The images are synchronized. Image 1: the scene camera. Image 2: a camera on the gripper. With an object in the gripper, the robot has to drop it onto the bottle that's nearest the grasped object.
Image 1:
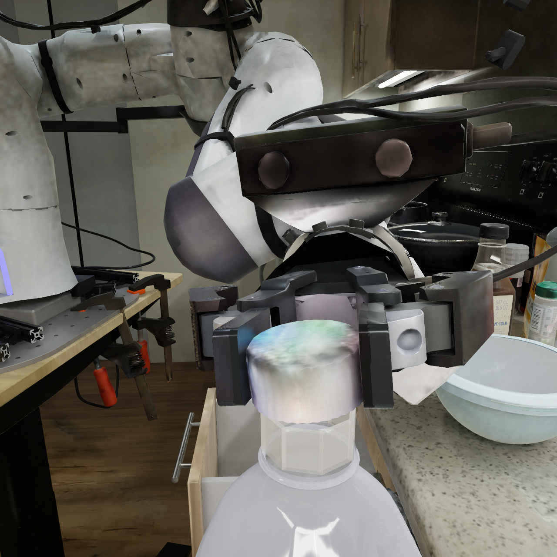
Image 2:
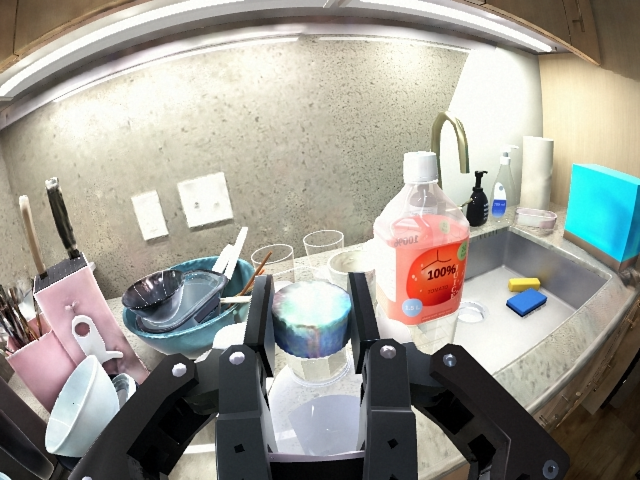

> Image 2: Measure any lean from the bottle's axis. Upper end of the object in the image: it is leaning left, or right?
right
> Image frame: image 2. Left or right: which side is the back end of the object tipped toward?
Right
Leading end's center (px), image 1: [310, 391]
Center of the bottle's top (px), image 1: [308, 405]
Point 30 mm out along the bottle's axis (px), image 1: [309, 307]
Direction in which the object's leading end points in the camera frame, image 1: [0.13, 0.96, 0.26]
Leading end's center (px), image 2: [311, 331]
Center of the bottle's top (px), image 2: [313, 338]
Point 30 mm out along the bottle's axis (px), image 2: [303, 280]
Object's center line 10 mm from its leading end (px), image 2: [311, 312]
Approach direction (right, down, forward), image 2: [0.12, 0.91, 0.39]
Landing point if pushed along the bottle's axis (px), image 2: [313, 338]
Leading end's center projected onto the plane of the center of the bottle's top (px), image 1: [309, 405]
